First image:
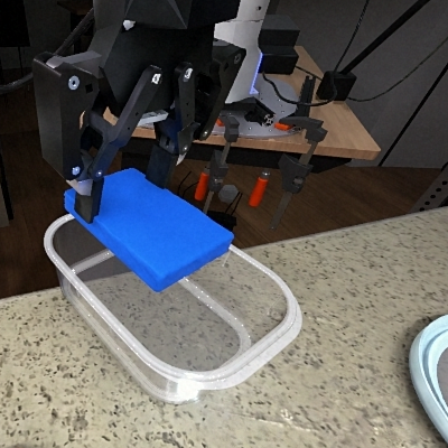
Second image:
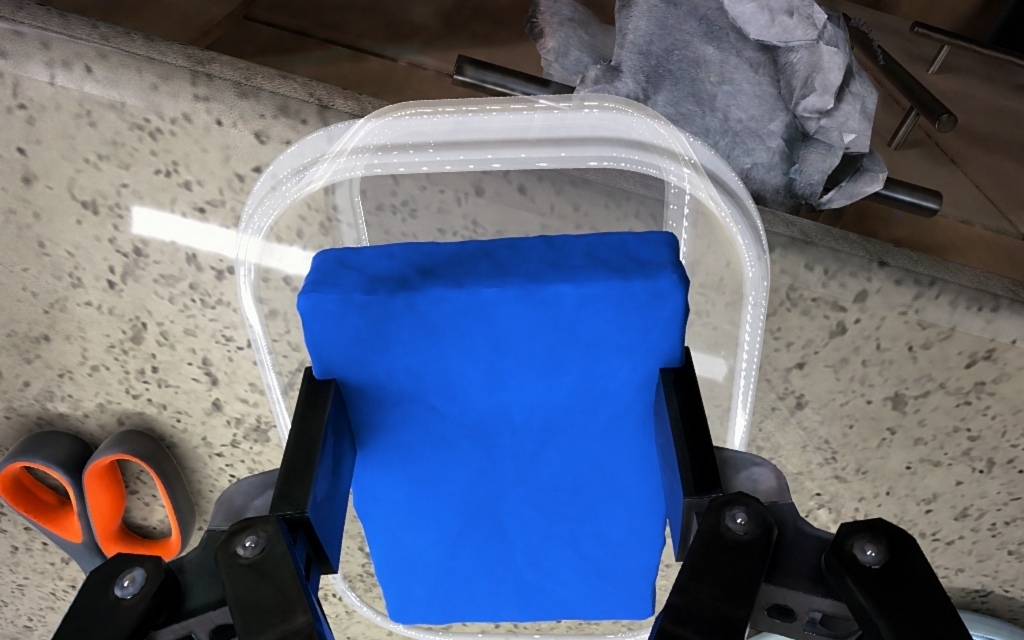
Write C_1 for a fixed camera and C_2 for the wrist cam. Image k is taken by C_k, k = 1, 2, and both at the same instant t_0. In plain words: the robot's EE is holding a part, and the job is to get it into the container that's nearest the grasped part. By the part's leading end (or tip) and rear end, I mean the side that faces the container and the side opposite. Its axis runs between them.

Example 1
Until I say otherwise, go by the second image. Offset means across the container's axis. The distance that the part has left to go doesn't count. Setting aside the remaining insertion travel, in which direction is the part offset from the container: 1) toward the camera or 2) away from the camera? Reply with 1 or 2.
1
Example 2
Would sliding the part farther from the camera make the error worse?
No
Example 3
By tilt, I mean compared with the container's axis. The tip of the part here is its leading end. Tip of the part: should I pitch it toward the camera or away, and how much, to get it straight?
Away, 2°
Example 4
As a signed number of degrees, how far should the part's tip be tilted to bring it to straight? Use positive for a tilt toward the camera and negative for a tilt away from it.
-2°
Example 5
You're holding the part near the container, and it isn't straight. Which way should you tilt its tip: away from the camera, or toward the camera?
away
